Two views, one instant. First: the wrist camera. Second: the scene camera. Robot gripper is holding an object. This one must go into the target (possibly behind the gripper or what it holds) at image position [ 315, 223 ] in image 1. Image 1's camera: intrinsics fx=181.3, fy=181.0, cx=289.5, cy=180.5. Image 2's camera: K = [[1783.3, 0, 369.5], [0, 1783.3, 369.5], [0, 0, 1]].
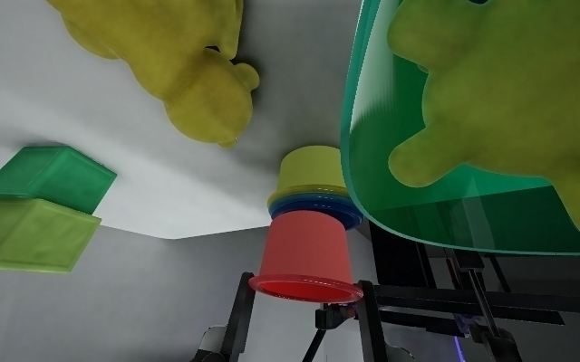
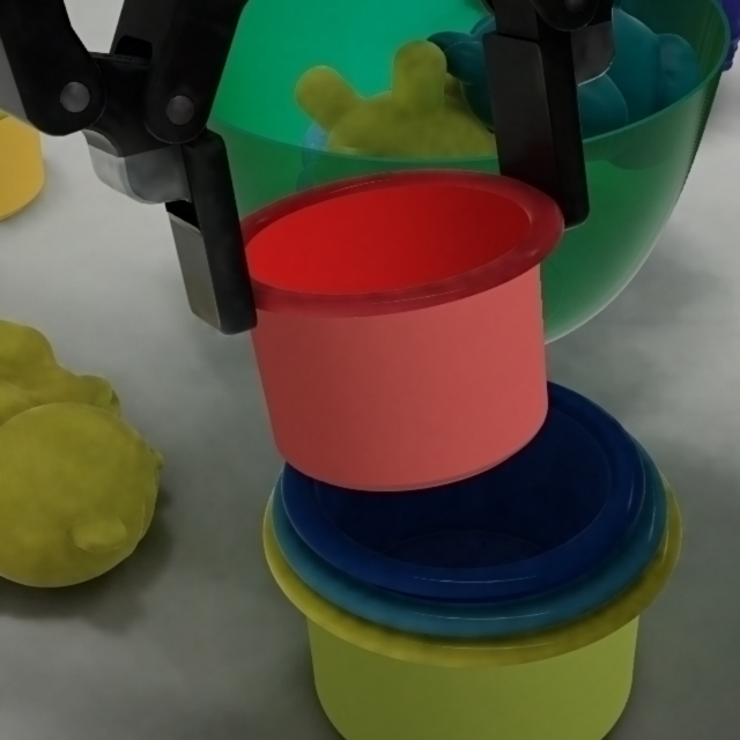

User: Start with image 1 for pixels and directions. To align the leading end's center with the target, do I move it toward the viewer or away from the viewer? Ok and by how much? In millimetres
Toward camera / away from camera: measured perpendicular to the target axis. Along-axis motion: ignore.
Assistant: Away, 8.6 mm

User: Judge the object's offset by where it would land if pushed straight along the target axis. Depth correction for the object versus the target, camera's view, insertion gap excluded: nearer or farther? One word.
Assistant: farther

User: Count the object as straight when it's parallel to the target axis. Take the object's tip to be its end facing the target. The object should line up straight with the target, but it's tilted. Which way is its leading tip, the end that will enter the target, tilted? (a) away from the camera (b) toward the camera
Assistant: a

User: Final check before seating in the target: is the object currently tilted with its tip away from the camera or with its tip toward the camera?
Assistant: It is tilted with its tip 10° away from the camera.

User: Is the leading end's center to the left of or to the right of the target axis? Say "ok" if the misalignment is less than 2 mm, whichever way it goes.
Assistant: Left

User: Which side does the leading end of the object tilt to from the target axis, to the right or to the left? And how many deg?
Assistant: Right, 1°

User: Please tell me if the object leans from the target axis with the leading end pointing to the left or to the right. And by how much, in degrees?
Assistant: Right, 1°

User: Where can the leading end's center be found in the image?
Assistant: [306, 227]

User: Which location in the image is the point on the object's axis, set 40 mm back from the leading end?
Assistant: [304, 287]

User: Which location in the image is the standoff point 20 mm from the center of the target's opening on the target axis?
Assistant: [315, 248]

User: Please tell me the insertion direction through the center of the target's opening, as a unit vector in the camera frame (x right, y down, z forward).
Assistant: [0.07, -0.86, 0.50]

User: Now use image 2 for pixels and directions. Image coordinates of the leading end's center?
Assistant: [411, 428]

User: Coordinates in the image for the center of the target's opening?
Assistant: [461, 465]

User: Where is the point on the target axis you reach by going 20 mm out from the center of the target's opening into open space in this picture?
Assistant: [460, 385]

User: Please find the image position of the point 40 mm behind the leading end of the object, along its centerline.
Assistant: [386, 247]

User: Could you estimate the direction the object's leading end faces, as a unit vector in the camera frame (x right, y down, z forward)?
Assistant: [0.13, 0.89, 0.43]

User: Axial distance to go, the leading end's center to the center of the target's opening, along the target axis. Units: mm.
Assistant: 6.7 mm

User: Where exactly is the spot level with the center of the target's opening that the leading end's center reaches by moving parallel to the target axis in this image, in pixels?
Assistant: [412, 454]

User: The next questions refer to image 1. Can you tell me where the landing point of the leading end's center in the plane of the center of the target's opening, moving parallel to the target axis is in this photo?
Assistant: [307, 219]

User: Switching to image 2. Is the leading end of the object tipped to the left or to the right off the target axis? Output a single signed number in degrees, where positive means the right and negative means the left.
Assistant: 6
